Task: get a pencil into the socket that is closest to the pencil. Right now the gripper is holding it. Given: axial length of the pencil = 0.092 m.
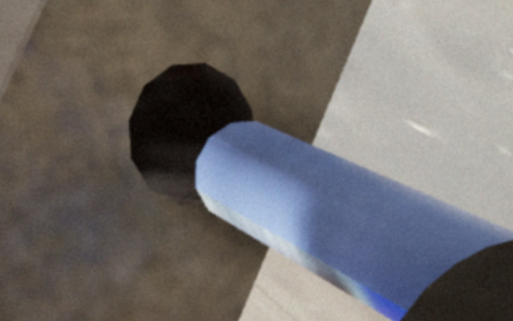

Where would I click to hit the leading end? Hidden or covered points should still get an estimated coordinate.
[243, 171]
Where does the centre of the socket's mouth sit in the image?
[192, 134]
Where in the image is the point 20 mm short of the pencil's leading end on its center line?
[353, 228]
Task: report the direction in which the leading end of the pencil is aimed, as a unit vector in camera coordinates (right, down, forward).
[-0.39, -0.21, 0.90]
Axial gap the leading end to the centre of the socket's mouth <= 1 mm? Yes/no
No
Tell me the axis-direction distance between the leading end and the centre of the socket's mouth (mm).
8.6
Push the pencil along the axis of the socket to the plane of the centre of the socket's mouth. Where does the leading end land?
[193, 167]
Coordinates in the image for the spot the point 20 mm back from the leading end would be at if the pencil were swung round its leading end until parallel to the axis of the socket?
[385, 183]
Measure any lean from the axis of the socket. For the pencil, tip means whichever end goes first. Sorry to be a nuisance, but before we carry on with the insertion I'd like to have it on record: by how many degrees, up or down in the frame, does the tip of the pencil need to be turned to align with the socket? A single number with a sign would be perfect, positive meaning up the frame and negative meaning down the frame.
-9°
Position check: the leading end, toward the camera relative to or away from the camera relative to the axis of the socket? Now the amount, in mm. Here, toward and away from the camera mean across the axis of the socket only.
0.2 mm away
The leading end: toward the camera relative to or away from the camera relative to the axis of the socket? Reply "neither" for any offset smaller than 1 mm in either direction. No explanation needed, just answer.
neither
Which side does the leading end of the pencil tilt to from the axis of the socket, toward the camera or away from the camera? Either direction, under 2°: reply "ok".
Away
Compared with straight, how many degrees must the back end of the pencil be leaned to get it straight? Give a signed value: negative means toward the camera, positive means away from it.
+6°
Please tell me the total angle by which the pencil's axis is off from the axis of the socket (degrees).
11
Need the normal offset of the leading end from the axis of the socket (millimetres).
2.8
